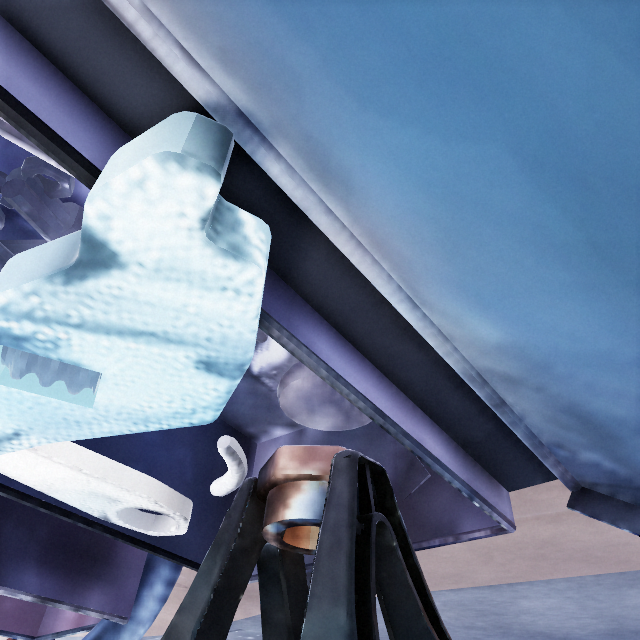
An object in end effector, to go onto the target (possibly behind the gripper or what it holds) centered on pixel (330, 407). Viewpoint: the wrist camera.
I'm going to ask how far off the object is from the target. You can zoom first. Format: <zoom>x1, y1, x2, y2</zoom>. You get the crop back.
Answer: <zoom>130, 220, 460, 550</zoom>
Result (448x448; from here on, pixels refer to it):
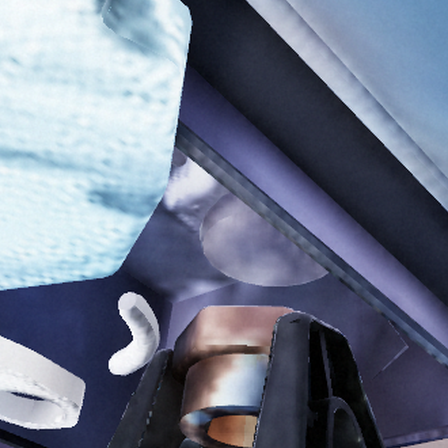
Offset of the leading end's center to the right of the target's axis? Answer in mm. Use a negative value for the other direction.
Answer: -2.2
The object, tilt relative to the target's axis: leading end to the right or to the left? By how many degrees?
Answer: Right, 0.6°
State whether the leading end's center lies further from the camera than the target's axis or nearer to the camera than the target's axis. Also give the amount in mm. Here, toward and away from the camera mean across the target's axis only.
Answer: Nearer, 13.2 mm
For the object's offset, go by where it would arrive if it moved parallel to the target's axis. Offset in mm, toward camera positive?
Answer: 13.2 mm
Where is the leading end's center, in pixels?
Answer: x=254, y=338
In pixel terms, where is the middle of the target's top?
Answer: x=271, y=254
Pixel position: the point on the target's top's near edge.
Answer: x=274, y=212
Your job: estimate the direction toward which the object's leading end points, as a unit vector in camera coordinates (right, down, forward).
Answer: [0.07, -0.74, 0.67]
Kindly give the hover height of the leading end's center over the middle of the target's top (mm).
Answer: 25.9 mm
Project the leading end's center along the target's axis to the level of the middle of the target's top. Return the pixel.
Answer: x=263, y=217
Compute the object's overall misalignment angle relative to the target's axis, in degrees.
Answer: 0.6°
